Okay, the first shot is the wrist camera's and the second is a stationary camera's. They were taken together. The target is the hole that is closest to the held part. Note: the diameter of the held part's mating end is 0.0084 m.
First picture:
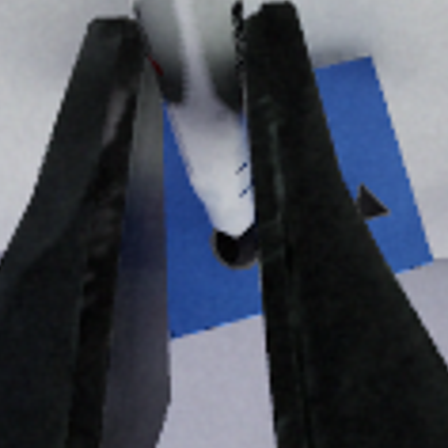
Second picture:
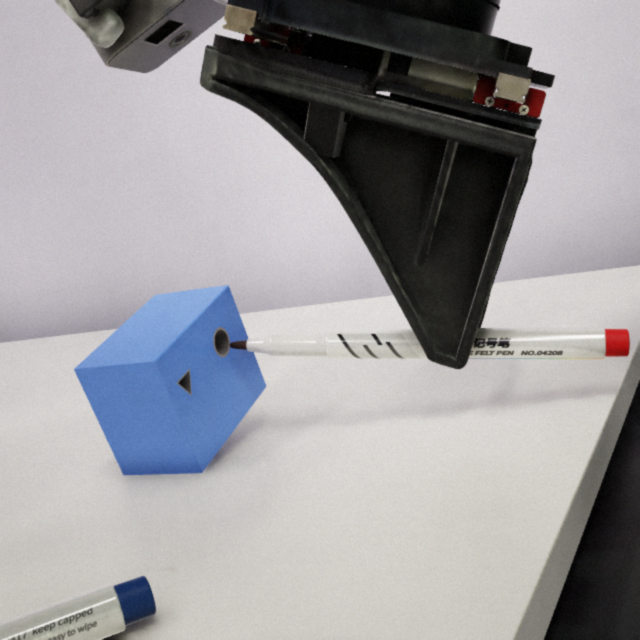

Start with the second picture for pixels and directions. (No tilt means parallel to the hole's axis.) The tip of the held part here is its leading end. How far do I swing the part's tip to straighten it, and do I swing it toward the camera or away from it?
15°, away from the camera
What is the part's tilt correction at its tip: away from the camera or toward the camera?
The tip needs 15° away from the camera.
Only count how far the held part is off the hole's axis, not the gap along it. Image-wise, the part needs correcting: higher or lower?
Higher
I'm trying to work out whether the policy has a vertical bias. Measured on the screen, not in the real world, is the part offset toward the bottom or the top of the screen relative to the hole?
Bottom
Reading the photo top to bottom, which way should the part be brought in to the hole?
Toward the top
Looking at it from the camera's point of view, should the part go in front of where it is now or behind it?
front
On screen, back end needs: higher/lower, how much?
Higher, 5°
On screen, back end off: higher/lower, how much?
Lower, 5°
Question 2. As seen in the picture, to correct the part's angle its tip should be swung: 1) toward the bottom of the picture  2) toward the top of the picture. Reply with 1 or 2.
1
